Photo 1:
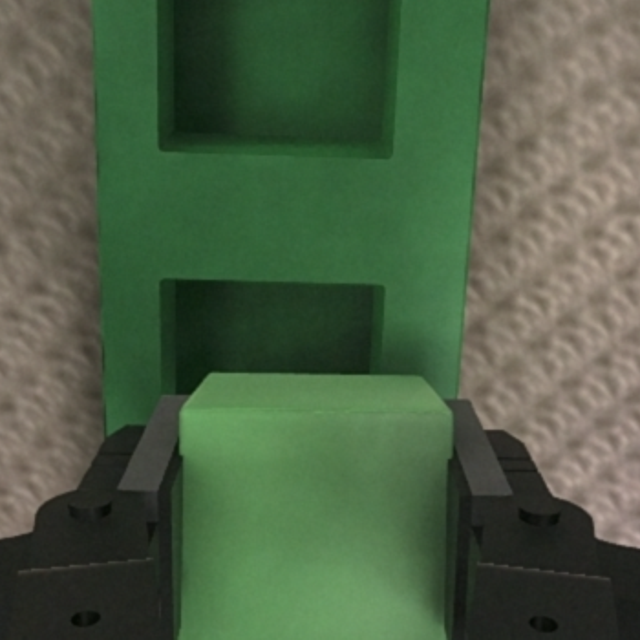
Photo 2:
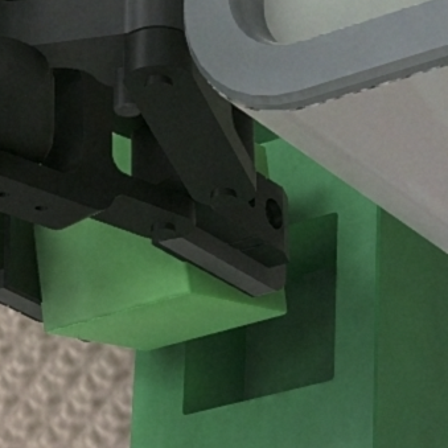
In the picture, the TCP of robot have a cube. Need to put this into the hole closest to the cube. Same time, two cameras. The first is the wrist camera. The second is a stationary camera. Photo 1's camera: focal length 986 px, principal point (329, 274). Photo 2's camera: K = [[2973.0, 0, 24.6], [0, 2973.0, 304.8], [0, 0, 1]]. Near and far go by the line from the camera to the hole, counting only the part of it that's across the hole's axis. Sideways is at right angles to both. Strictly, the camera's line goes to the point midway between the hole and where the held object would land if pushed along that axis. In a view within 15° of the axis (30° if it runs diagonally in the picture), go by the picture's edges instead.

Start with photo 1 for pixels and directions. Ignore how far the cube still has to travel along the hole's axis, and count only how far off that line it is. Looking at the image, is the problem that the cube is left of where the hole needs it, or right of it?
It's right of it.
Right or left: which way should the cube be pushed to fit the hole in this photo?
It should be pushed to the left.
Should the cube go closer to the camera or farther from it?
Closer
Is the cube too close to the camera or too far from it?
Too far
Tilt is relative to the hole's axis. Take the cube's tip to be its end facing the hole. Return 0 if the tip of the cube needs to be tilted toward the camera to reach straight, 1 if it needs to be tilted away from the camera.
0
